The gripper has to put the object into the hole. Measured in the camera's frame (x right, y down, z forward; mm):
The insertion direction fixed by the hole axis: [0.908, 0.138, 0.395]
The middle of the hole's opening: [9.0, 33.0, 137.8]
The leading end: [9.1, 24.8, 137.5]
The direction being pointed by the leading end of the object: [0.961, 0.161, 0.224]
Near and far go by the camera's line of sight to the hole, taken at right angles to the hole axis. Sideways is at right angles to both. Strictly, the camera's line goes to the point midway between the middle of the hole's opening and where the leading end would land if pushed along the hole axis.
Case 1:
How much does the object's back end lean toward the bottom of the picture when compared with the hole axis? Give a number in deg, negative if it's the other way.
-3
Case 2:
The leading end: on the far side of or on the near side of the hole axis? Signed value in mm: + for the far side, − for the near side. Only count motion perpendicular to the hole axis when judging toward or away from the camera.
-1.7
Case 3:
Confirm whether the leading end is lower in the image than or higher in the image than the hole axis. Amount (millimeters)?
Higher, 8.0 mm
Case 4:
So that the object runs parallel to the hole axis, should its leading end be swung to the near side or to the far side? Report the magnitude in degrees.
Far side, 10°
